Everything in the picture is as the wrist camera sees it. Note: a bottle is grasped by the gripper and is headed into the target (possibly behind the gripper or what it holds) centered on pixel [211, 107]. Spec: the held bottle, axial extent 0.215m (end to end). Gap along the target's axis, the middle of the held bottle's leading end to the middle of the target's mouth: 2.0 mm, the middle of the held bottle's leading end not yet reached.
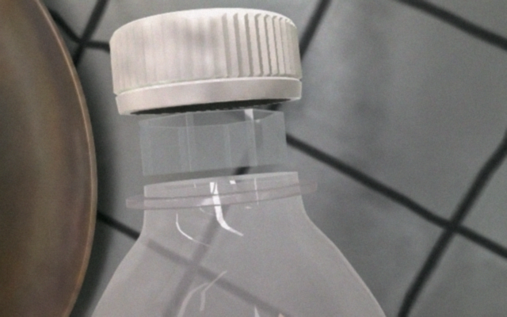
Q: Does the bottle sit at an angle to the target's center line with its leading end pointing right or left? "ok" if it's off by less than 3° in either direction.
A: ok
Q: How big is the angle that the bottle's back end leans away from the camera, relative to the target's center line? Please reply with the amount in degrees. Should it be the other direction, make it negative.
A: -5
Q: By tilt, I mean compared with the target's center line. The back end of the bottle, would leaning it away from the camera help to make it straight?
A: Yes
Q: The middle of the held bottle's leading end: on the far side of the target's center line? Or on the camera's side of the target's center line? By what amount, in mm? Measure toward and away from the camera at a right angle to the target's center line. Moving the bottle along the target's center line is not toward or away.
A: Unclear from this view: probably between 6.0 mm to the camera's side and 9.0 mm to the far side. A closer look or another angle would help.
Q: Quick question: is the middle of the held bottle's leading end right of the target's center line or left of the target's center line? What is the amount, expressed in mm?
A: left, 0.5 mm
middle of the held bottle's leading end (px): (210, 119)
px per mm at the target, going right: 6.2
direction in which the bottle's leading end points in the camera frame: [-0.09, -1.00, 0.01]
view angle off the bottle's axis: 84°
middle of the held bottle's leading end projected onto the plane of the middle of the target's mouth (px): (208, 107)
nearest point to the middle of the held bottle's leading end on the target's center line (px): (213, 119)
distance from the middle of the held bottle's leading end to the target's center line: 1.6 mm
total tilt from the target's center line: 5°
